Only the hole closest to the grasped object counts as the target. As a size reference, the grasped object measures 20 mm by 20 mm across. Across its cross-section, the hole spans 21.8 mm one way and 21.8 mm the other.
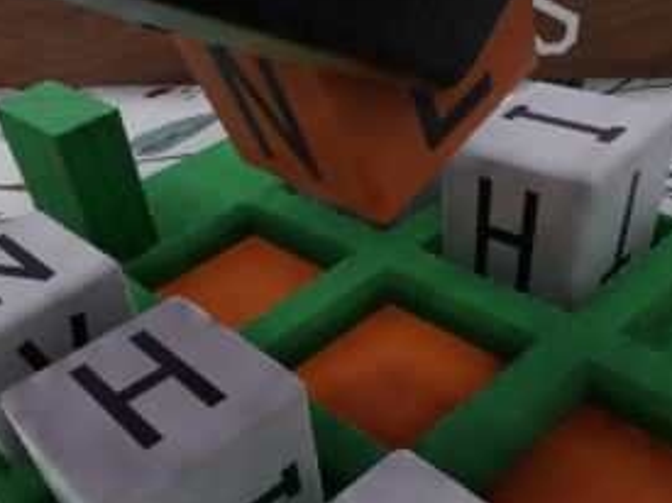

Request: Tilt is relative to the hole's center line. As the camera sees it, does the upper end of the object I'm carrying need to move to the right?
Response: Yes
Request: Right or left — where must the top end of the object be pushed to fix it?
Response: It must be pushed to the right.
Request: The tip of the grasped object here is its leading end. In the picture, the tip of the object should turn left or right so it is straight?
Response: left
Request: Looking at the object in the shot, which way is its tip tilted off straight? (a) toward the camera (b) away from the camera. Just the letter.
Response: b
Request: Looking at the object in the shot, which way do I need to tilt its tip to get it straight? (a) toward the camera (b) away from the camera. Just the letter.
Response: a
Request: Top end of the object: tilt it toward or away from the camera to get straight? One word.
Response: away
